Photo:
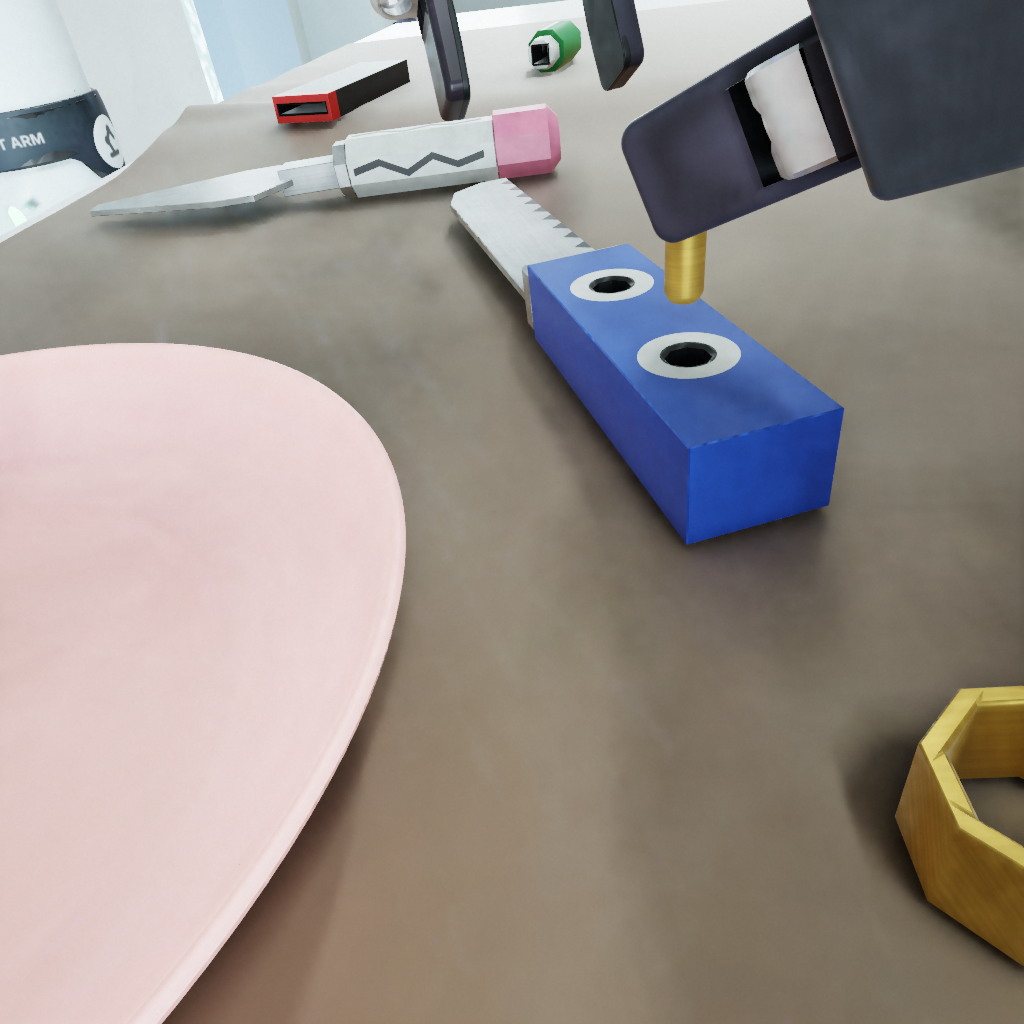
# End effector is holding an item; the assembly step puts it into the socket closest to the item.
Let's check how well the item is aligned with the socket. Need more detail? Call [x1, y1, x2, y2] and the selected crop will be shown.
[590, 180, 800, 390]
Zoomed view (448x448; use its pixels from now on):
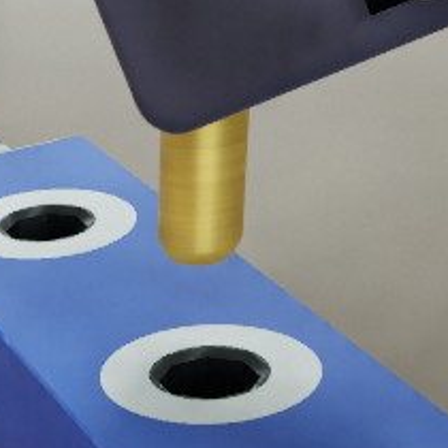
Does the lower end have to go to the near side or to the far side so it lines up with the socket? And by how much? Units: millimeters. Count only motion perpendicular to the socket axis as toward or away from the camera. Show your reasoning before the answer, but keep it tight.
Lower end at (199, 254), socket at (208, 372)
Gap along the axis ≈ 9.4 mm
Pushed straight in, it lands at (197, 344)
Its miss has a component of 28.4 px to the far side
Scale that way ≈ 4.57 px/mm
Offset = 28.4 / 4.57 = 6.2 mm
Answer: near side, 6.2 mm
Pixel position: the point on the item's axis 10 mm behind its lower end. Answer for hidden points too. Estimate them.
(203, 152)
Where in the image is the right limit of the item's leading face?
(239, 254)
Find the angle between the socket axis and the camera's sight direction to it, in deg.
63°
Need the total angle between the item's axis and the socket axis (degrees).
1°
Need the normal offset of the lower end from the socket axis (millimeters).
6.3 mm
